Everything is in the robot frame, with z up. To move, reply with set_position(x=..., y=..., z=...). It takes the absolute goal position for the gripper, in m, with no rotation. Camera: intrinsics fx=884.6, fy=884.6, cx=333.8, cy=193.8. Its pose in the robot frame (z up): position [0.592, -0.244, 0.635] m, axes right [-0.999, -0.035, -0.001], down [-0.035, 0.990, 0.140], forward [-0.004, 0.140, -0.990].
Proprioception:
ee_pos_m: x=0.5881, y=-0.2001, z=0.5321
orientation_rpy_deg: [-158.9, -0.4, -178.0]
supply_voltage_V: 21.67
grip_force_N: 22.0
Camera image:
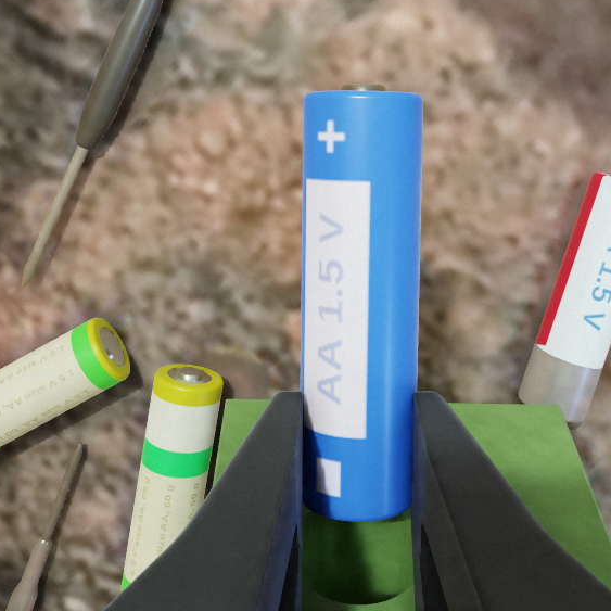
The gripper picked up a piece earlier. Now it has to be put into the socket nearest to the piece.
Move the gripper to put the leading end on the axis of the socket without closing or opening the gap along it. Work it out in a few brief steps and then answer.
Now at x=0.5881, y=-0.2001, z=0.5321
Move by x=-0.0004, y=0.0000, z=-0.0001
x: 0.5881 - 0.0004 = 0.5877
y: -0.2001 + 0.0000 = -0.2001
z: 0.5321 - 0.0001 = 0.5320
Answer: set_position(x=0.5877, y=-0.2001, z=0.5320)

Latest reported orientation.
[-158.9, -0.4, -178.0]
